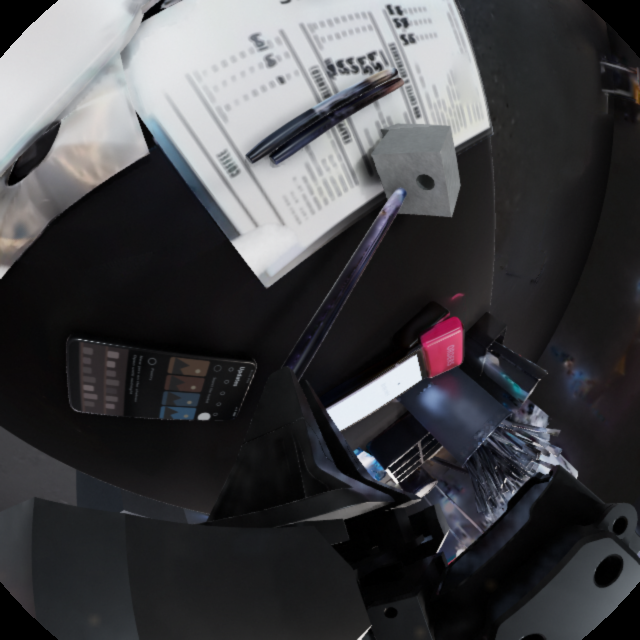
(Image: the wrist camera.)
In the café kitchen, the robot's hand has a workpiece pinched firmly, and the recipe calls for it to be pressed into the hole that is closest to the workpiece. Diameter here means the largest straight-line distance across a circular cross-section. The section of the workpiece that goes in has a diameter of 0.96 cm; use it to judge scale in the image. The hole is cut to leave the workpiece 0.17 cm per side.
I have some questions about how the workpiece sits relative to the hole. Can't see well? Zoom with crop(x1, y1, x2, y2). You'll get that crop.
crop(380, 150, 480, 250)
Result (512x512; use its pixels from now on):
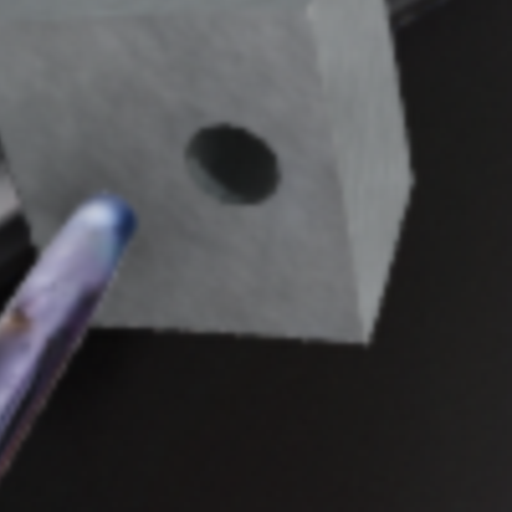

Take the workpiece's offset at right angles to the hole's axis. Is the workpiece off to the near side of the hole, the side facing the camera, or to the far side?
far

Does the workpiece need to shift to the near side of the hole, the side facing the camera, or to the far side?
near

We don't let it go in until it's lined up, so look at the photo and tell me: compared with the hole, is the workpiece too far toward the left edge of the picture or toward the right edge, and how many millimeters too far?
Toward the left edge, 11.6 mm

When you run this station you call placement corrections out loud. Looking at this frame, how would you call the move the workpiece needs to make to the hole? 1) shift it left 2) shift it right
2

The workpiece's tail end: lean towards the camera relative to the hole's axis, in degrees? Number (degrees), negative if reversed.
-2

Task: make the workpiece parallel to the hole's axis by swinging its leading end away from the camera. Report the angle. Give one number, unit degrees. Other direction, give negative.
+2

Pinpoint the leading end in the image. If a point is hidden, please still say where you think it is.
(110, 214)

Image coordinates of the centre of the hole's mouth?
(231, 165)

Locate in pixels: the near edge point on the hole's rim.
(249, 130)

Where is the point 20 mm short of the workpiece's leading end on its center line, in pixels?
(55, 304)

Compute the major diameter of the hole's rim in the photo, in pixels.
100

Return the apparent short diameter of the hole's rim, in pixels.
76

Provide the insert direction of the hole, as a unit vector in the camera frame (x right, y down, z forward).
[0.46, -0.83, 0.33]

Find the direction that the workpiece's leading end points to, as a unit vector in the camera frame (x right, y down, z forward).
[0.50, -0.81, 0.30]

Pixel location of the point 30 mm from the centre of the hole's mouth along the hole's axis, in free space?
(172, 303)

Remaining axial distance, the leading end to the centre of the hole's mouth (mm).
6.7 mm

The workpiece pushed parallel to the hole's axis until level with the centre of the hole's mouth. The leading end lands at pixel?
(124, 186)
